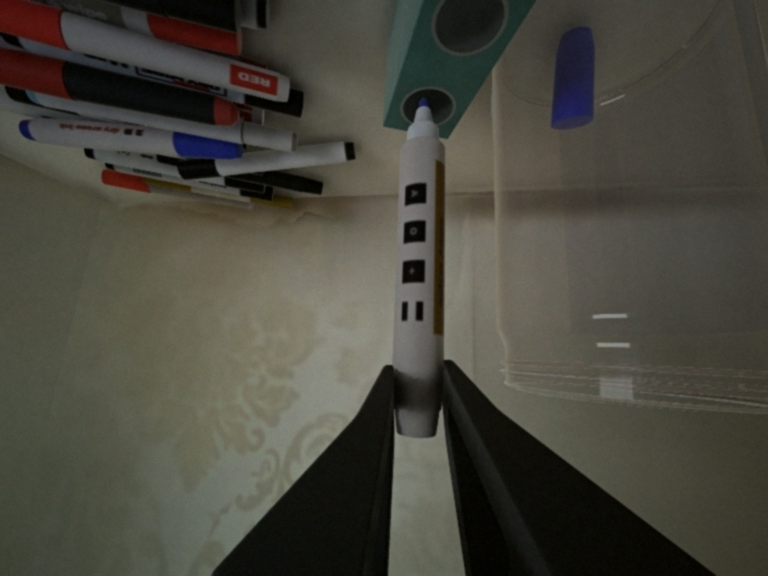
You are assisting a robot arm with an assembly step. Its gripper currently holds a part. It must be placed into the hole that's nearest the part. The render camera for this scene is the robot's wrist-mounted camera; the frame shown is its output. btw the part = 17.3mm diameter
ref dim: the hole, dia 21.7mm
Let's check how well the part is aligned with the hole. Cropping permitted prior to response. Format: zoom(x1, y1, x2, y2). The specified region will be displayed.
zoom(280, 0, 560, 280)
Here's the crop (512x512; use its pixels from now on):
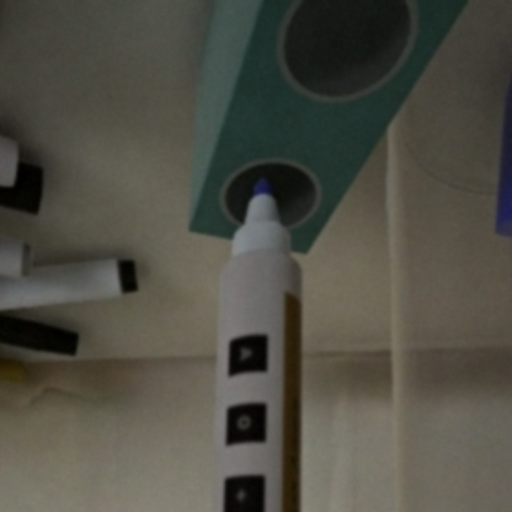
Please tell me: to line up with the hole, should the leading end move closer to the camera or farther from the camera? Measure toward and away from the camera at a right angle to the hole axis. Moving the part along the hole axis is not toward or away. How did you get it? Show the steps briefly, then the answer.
Leading end at (263, 180), hole at (270, 198)
Gap along the axis ≈ 5.6 mm
Pushed straight in, it lands at (263, 158)
Its miss has a component of 40.4 px closer to the camera
Scale that way ≈ 3.33 px/mm
Offset = 40.4 / 3.33 = 12.1 mm
=> Farther
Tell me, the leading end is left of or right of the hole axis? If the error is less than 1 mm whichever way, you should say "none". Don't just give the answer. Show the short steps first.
Leading end at (263, 180), hole at (270, 198)
Gap along the axis ≈ 5.6 mm
Pushed straight in, it lands at (263, 158)
Its miss has a component of 7.5 px left
Scale that way ≈ 4.37 px/mm
Offset = 7.5 / 4.37 = 1.7 mm
=> Left
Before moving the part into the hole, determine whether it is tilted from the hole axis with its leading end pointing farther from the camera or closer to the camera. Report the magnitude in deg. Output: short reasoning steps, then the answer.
If it were straight, the part would be seen about 48° from end-on
It's seen about 48° from end-on
Its back end leans 48 - 48 = 0°
=> 0°
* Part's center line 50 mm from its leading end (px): (258, 392)
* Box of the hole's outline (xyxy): [225, 163, 315, 229]
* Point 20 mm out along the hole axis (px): (268, 273)
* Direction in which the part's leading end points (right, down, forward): [0.04, -0.98, 0.21]
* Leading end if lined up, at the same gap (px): (269, 219)
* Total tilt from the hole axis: 0°
